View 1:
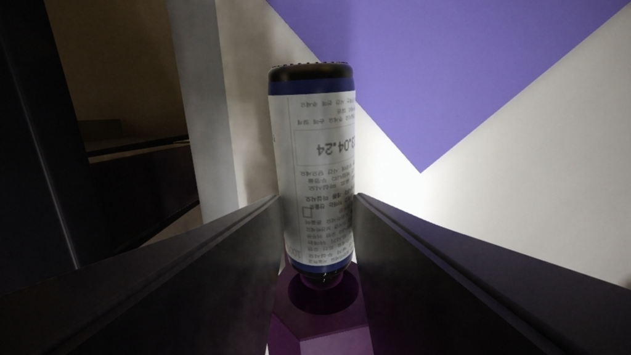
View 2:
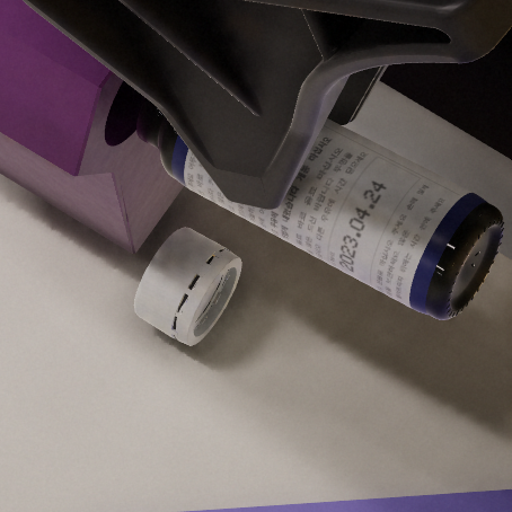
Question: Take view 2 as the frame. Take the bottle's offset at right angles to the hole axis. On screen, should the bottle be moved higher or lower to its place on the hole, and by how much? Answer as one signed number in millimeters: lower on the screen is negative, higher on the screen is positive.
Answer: +0.9 mm
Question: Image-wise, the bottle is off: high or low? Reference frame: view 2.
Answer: Low
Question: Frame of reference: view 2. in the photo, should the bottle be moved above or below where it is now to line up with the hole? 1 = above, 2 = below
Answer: 1
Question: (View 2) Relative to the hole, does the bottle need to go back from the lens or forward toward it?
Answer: Forward toward the lens, 2.2 mm.
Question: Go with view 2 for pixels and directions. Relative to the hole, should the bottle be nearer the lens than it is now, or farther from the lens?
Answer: Nearer
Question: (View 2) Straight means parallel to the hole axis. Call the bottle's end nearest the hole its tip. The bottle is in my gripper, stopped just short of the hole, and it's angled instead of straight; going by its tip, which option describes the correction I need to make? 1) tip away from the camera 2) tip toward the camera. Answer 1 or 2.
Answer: 2
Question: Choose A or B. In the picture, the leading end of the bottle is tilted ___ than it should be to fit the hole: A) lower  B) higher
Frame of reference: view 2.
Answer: A
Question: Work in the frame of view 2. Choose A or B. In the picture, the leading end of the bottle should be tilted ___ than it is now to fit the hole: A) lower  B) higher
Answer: B
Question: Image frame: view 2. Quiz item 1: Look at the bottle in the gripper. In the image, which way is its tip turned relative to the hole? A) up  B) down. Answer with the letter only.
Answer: B
